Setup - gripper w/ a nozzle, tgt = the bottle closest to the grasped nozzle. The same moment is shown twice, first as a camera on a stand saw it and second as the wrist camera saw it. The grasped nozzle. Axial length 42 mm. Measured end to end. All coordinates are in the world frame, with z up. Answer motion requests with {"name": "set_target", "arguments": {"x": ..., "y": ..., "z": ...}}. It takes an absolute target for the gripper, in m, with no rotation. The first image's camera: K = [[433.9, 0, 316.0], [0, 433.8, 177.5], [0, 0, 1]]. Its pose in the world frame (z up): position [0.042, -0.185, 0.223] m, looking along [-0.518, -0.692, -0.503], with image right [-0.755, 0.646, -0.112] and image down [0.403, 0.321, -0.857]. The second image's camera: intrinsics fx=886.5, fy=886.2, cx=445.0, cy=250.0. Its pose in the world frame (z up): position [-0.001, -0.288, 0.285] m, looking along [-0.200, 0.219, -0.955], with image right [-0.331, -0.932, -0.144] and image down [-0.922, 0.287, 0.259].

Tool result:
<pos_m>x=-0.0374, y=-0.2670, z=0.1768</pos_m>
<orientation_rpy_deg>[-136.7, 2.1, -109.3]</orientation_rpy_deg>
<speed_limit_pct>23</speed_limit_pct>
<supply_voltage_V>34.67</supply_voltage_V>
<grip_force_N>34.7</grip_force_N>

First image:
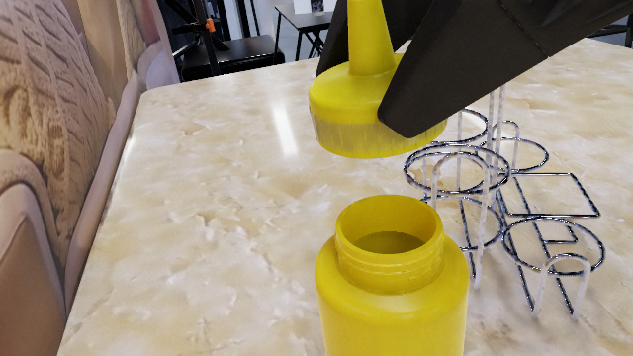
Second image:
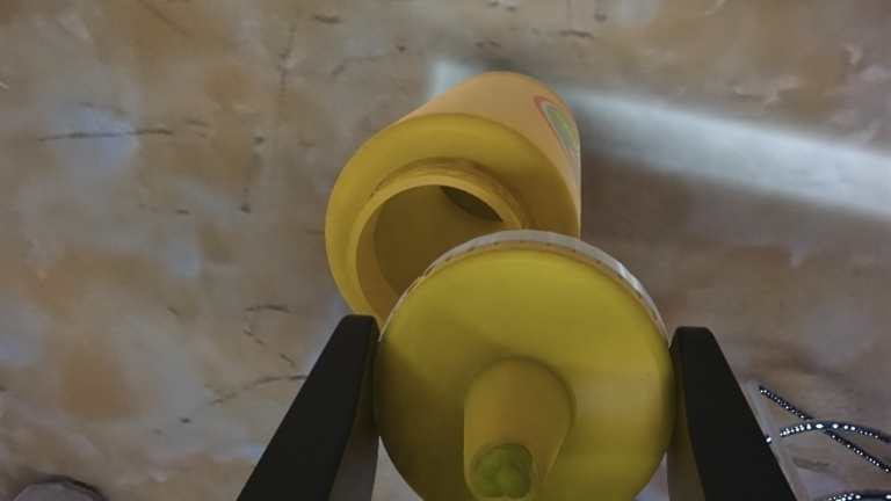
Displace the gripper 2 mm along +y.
{"name": "set_target", "arguments": {"x": -0.0374, "y": -0.2650, "z": 0.1768}}
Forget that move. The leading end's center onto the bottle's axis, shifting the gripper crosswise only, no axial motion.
{"name": "set_target", "arguments": {"x": -0.0251, "y": -0.2541, "z": 0.1768}}
